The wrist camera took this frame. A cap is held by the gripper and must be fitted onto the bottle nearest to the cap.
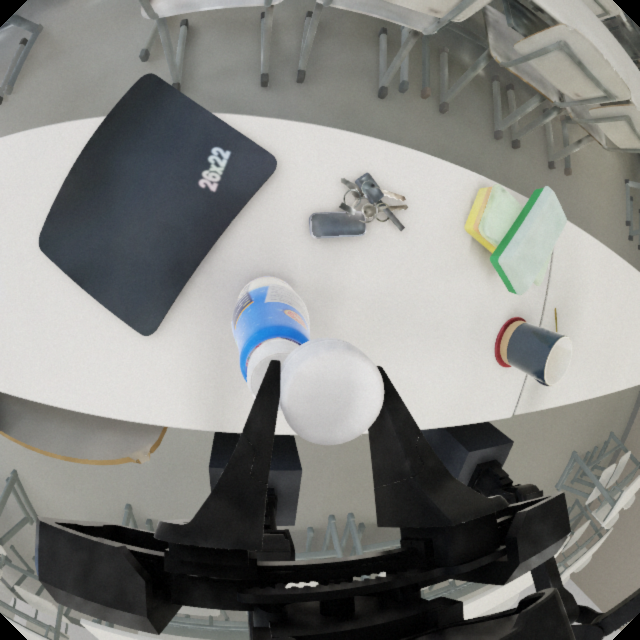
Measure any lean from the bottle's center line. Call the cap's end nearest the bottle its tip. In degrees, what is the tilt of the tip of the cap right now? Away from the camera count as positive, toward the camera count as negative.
+6°
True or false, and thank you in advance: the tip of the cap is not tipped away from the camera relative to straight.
False
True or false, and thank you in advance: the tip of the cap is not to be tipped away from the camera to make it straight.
True
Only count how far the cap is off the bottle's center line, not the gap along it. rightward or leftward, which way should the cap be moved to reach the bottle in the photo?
leftward
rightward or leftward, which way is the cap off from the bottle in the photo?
rightward
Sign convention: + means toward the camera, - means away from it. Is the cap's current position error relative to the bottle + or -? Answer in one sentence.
The error is +.
